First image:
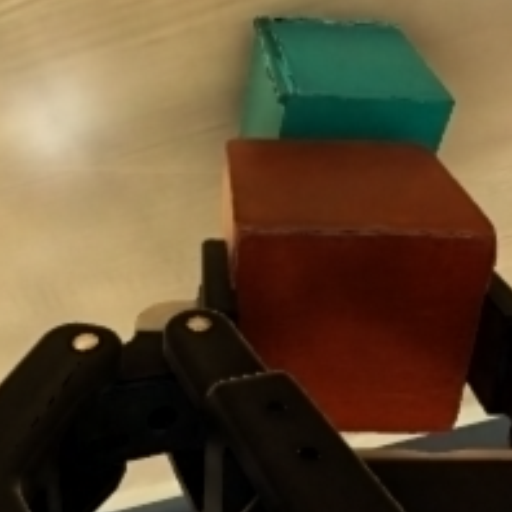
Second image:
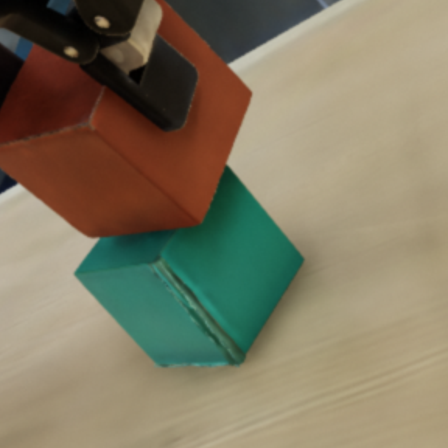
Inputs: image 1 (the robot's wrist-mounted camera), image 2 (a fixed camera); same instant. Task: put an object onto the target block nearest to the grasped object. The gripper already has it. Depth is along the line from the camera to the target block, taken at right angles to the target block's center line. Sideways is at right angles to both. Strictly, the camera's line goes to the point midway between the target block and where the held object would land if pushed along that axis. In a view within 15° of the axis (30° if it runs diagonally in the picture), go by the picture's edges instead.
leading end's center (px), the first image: (315, 226)
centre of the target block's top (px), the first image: (350, 170)
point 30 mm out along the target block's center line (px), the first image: (387, 244)
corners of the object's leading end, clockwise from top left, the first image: (224, 136), (424, 140), (395, 306), (217, 302)
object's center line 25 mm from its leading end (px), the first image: (332, 275)
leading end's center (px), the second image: (170, 168)
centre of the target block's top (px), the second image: (148, 218)
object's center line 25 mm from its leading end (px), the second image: (118, 120)
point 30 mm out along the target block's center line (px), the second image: (88, 150)
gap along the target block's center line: 8.1 mm
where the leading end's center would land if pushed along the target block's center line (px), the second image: (186, 186)
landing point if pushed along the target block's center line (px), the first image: (308, 207)
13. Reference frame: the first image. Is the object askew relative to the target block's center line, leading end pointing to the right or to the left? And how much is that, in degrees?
0°
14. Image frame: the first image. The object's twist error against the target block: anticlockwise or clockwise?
The twist error is anticlockwise.
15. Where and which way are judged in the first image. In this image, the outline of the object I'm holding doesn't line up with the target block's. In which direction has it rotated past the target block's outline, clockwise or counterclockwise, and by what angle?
Counterclockwise, 4°.
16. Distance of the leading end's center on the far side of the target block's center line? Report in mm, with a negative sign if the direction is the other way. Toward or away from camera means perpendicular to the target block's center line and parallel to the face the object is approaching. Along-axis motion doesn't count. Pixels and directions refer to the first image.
6.4
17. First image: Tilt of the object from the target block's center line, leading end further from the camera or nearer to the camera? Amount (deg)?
14° further
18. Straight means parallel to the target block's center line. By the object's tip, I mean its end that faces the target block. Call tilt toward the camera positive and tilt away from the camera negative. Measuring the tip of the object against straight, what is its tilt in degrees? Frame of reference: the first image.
-14°
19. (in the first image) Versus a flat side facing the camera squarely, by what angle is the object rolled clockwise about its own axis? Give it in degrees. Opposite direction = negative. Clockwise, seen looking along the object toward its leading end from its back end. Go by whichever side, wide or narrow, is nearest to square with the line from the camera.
22
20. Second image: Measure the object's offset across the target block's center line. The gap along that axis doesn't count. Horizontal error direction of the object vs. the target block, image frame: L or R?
R
